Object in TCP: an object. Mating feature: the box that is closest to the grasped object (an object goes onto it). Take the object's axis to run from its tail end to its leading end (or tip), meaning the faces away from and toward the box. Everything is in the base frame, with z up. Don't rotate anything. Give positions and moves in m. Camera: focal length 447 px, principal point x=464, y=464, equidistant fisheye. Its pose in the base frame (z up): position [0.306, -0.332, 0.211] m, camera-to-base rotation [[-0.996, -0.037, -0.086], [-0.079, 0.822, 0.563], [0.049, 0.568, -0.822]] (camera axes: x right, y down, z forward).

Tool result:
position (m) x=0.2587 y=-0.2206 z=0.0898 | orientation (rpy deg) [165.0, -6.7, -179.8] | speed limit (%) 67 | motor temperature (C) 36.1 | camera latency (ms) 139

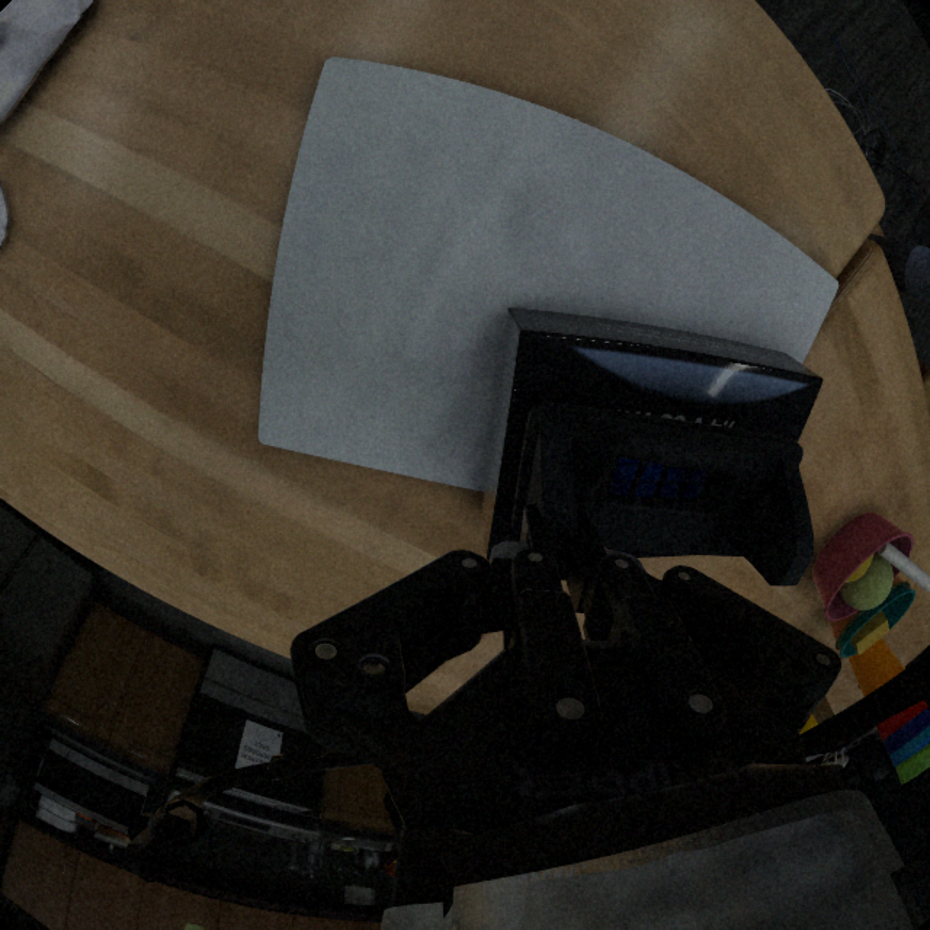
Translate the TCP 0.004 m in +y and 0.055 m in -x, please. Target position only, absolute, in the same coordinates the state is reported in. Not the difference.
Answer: x=0.2037 y=-0.2166 z=0.0898

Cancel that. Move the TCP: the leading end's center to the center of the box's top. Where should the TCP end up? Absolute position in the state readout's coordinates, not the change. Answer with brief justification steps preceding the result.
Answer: Now at x=0.2587 y=-0.2206 z=0.0898
Move by x=-0.0137 y=0.0062 z=-0.0189
x: 0.2587 - 0.0137 = 0.2450
y: -0.2206 + 0.0062 = -0.2144
z: 0.0898 - 0.0189 = 0.0709
Answer: x=0.2450 y=-0.2144 z=0.0709
